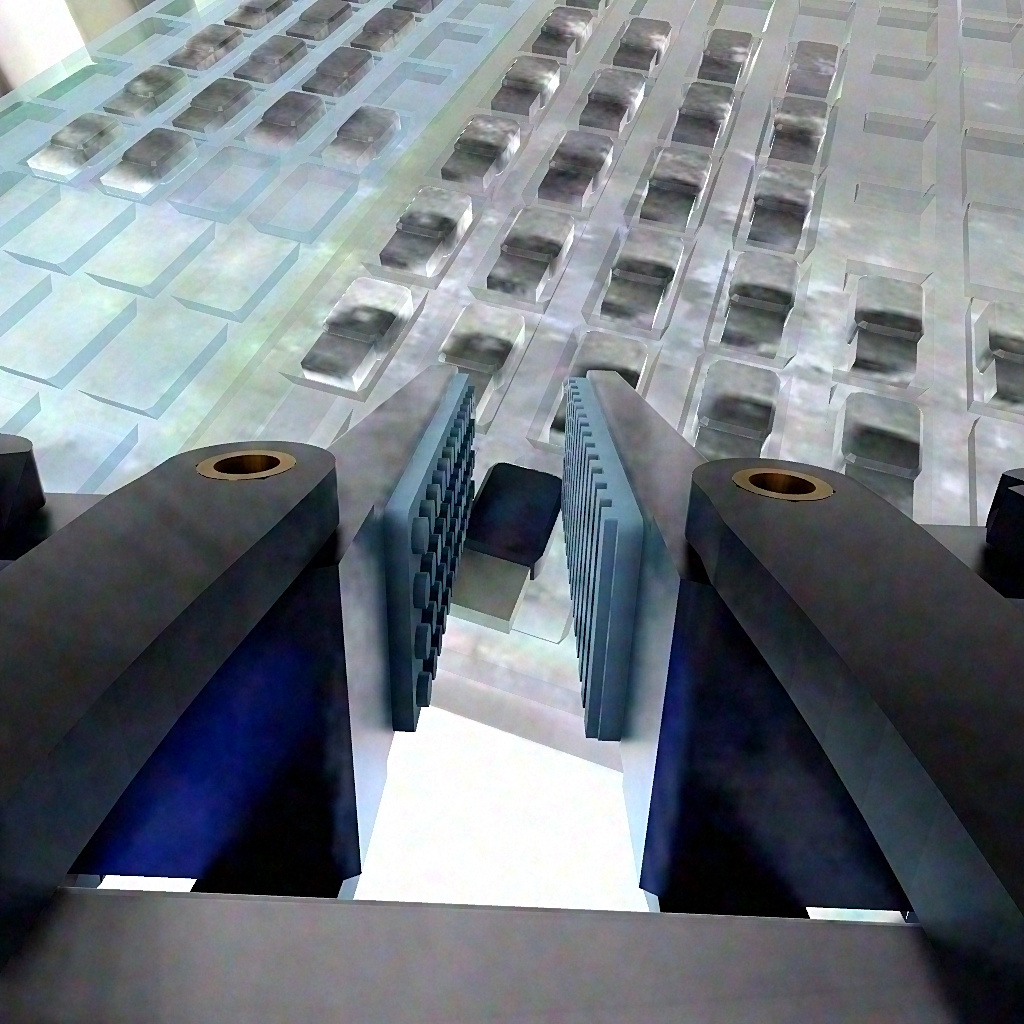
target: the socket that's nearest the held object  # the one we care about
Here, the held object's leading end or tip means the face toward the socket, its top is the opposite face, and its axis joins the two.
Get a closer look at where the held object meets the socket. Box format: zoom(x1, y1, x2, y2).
zoom(300, 440, 710, 850)
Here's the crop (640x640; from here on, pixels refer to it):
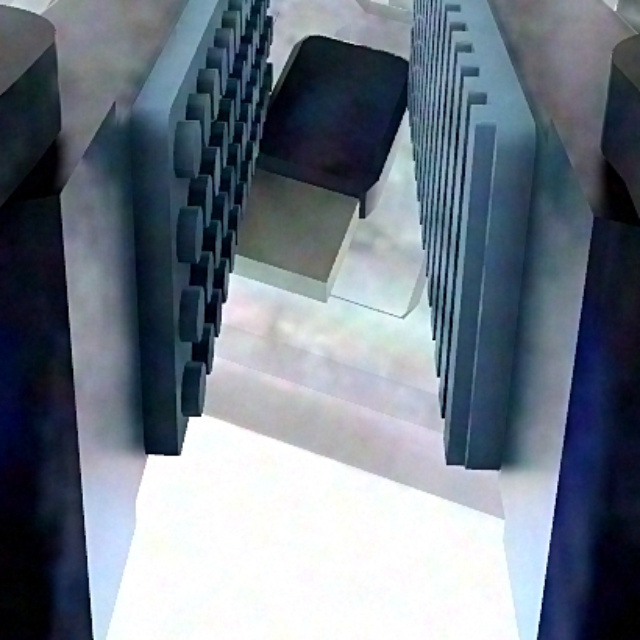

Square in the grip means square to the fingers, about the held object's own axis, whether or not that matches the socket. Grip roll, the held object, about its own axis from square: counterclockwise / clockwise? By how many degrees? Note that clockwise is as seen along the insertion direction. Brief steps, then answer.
Across its leading end, its midline runs from (257, 159) to (382, 196)
Square in the fingers, that would run from (253, 176) to (385, 180)
So it's rolled about 17° clockwise
Answer: clockwise, 17°

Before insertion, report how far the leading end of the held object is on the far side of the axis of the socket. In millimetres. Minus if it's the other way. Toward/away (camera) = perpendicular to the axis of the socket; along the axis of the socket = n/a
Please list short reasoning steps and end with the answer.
Leading end at (319, 178), socket at (374, 156)
Gap along the axis ≈ 1.2 mm
Pushed straight in, it lands at (319, 183)
Its miss has a component of 28.3 px towards the camera
Scale that way ≈ 7.77 px/mm
Offset = 28.3 / 7.77 = 3.6 mm
Answer: -3.6

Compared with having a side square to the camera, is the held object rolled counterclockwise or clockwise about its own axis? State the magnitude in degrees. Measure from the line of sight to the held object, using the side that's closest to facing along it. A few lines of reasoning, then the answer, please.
Across its leading end, its midline runs from (257, 159) to (382, 196)
Square to the camera, that would run from (253, 179) to (385, 177)
So it's rolled about 21° clockwise
Answer: clockwise, 21°

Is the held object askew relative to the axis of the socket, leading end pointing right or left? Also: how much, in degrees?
0°

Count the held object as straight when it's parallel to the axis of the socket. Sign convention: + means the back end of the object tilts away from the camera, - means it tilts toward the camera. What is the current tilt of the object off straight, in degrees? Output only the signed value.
+2

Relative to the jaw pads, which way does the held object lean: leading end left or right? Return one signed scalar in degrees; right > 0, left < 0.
1

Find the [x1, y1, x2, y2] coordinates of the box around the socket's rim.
[234, 19, 497, 320]

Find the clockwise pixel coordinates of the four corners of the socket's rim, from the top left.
(341, 19), (497, 61), (413, 320), (234, 262)

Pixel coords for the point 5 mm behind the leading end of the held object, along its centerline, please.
(318, 152)

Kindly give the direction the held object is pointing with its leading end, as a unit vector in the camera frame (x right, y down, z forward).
[0.00, 0.59, 0.81]

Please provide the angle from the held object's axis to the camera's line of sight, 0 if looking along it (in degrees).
33°

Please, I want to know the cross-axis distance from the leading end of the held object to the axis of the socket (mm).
7.0 mm
